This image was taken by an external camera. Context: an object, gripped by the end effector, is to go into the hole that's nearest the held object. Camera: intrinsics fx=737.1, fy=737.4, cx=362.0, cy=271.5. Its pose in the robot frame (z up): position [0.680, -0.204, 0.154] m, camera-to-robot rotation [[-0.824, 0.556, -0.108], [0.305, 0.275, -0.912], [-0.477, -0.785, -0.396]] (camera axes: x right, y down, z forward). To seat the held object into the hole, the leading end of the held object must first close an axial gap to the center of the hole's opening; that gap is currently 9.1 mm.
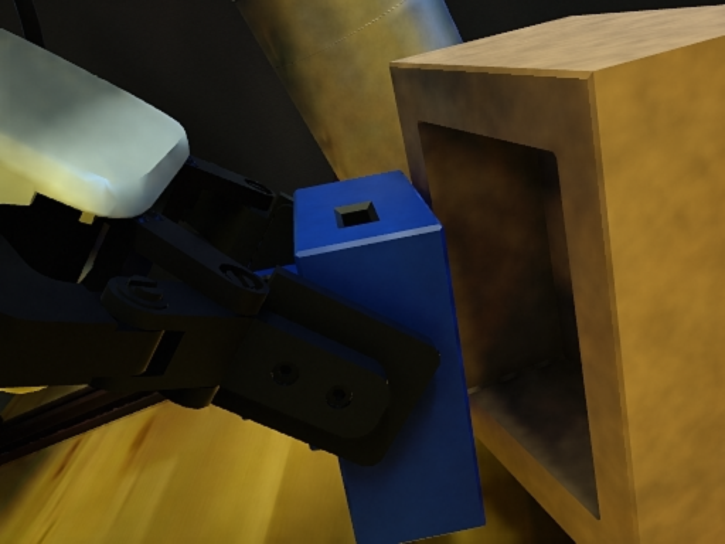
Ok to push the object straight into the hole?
Not yet. Swing the object's rear end 8° toward the bottom of the picture and 10° toward the viewer, pivoting on its leading end. Shift the object 2.4 mm toward the top of the picture and 23.6 mm toward the viewer. Then slide it straight in.
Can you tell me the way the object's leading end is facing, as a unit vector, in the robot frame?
[-0.92, 0.22, -0.33]
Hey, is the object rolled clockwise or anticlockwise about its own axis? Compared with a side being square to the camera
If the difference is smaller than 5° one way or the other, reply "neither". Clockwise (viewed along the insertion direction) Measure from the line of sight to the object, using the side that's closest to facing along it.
clockwise
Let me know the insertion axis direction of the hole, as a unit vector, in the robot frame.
[-0.95, 0.00, -0.30]
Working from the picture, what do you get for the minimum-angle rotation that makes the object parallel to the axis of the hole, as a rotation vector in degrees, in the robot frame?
[-4, 2, 12]
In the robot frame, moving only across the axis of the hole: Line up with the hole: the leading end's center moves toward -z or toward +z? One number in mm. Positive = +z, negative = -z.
12.3
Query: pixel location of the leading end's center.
(441, 333)
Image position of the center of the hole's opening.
(500, 303)
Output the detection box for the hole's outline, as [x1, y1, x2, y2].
[416, 119, 601, 523]
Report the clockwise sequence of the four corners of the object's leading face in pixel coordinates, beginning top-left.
(402, 168), (444, 224), (487, 528), (439, 404)
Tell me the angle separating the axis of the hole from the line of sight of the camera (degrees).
68°
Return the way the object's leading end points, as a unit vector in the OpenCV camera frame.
[0.98, -0.19, 0.03]
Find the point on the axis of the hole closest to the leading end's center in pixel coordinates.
(466, 314)
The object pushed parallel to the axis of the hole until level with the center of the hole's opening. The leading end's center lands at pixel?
(471, 323)
